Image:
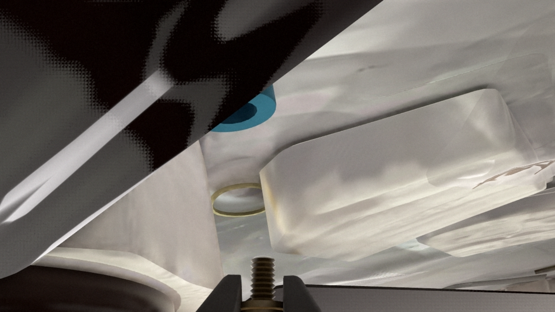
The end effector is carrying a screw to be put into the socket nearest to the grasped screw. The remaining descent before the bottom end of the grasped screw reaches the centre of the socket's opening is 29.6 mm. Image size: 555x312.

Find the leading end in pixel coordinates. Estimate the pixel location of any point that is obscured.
(263, 258)
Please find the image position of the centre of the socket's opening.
(233, 113)
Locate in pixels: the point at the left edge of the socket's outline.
(209, 116)
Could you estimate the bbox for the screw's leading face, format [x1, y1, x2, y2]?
[250, 255, 275, 260]
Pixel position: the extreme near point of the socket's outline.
(231, 101)
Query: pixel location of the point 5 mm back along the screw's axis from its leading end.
(262, 283)
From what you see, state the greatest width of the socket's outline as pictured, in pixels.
47 px
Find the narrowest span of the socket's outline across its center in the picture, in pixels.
21 px
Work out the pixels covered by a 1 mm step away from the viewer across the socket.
2.2
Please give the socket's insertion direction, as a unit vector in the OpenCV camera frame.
[-0.16, -0.91, 0.38]
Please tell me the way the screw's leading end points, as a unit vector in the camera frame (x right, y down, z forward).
[0.00, -0.92, 0.38]
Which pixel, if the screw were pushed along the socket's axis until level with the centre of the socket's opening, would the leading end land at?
(242, 124)
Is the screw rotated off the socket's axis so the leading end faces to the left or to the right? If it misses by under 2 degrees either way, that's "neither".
Right
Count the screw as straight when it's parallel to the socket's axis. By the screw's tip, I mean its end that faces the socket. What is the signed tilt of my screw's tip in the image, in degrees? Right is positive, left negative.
9.6°
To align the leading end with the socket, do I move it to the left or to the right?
Left
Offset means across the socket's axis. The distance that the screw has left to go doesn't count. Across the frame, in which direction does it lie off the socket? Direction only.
right
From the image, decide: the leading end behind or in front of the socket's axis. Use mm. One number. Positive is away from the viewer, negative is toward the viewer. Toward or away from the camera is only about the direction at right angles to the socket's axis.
+6.1
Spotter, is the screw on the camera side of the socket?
No
